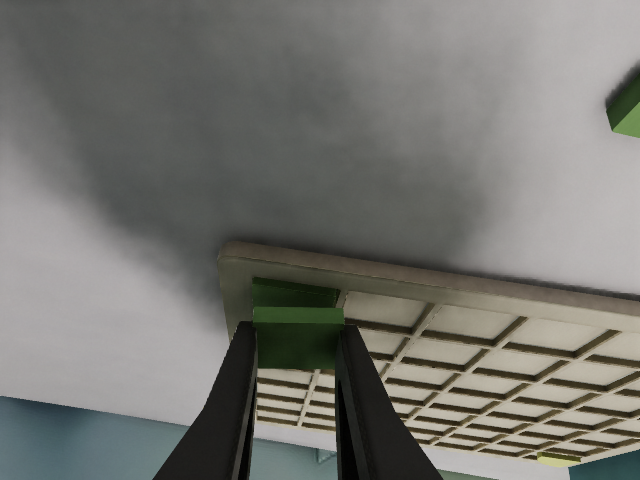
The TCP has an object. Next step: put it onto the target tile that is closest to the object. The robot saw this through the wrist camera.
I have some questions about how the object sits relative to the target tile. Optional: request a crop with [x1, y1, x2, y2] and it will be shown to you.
[150, 190, 360, 400]
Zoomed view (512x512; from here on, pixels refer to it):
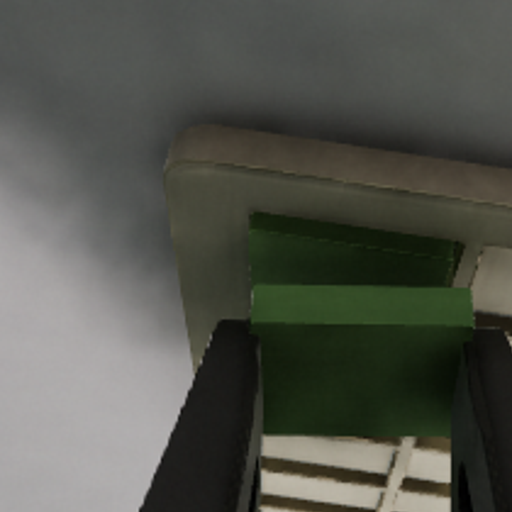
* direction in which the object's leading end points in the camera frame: [-0.02, -0.72, 0.69]
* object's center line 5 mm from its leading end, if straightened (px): (354, 385)
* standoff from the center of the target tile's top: 9.7 mm
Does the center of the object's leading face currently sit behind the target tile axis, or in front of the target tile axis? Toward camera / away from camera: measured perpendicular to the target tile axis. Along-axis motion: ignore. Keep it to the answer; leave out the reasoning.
in front
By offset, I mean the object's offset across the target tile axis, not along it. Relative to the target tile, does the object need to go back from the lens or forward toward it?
Back from the lens, 5.3 mm.
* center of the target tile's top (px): (345, 288)
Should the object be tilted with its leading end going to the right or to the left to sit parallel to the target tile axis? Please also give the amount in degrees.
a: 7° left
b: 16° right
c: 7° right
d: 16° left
c
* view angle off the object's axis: 57°
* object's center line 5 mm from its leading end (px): (360, 381)
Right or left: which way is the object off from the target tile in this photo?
It's off to the right.
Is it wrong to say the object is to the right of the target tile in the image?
No
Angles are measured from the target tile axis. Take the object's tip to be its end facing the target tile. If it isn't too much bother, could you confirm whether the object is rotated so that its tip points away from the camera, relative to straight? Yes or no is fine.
Yes
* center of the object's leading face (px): (360, 346)
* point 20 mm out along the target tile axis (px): (320, 438)
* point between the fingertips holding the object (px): (360, 352)
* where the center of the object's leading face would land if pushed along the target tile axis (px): (371, 274)
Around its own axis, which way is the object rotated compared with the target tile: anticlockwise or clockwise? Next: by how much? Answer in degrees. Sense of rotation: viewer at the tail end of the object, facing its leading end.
anticlockwise, 3°
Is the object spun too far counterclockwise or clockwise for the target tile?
Counterclockwise
